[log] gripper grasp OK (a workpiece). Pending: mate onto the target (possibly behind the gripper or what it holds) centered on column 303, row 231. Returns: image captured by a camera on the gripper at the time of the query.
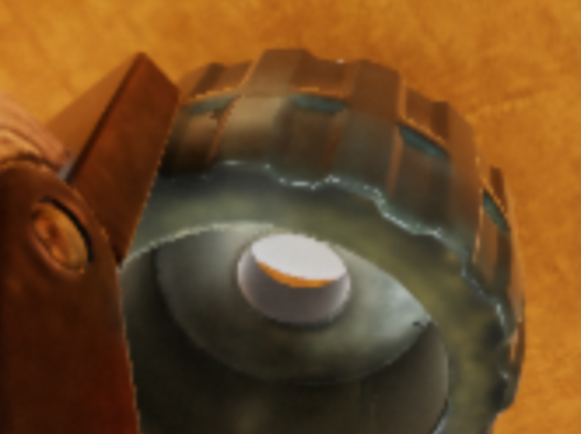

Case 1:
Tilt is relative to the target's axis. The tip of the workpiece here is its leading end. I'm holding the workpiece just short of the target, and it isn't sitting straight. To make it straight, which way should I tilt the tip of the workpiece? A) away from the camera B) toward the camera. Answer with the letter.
B
